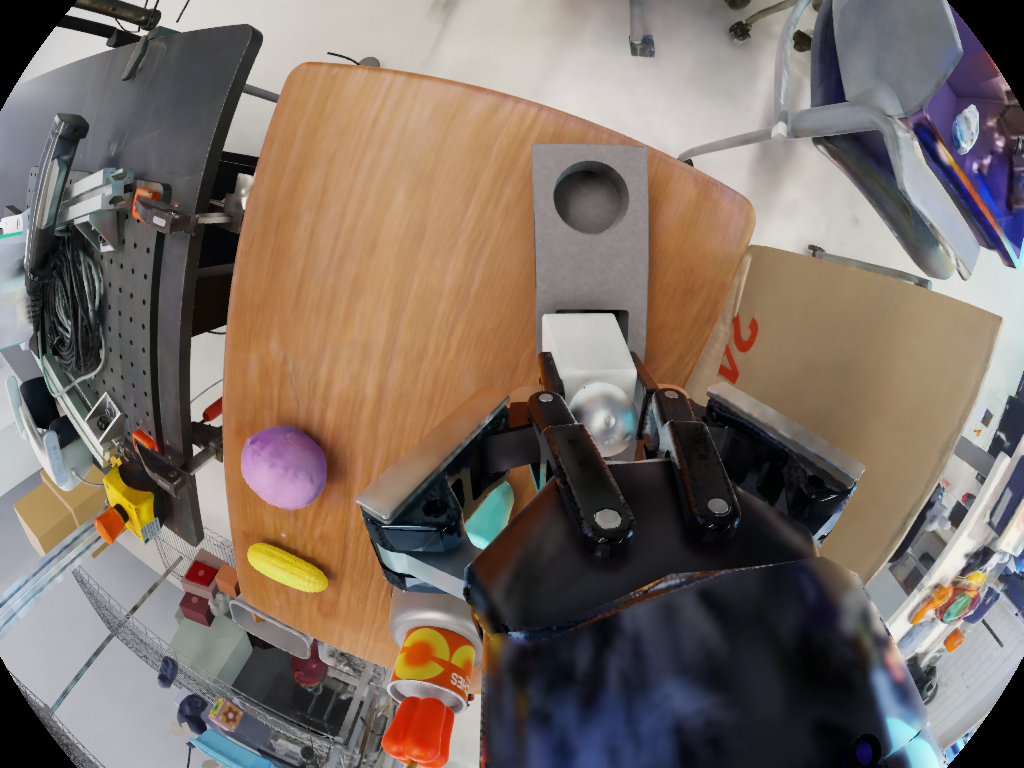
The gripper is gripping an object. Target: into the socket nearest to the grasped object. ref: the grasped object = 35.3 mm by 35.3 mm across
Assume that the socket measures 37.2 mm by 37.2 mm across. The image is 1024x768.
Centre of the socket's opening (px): (591, 345)
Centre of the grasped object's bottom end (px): (577, 346)
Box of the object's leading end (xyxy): [542, 312, 614, 378]
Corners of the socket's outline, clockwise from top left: (555, 309), (628, 309), (625, 380), (555, 380)
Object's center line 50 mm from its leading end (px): (594, 397)
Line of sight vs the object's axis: 25°
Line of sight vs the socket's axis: 15°
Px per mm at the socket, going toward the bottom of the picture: 1.9
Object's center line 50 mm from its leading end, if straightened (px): (587, 378)
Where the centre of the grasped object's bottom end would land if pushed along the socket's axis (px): (576, 344)
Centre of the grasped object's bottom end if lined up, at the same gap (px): (592, 347)
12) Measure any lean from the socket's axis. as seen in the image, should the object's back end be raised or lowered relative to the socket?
it should be raised.
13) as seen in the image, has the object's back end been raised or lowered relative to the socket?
it's been lowered.
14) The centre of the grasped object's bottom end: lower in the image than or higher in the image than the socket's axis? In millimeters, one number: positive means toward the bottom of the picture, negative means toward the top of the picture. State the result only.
0
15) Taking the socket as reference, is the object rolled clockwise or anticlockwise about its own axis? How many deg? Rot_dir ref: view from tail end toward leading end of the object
0°
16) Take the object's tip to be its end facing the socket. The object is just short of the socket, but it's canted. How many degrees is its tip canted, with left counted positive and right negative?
+4°
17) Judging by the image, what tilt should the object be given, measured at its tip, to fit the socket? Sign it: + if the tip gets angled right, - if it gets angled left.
4°
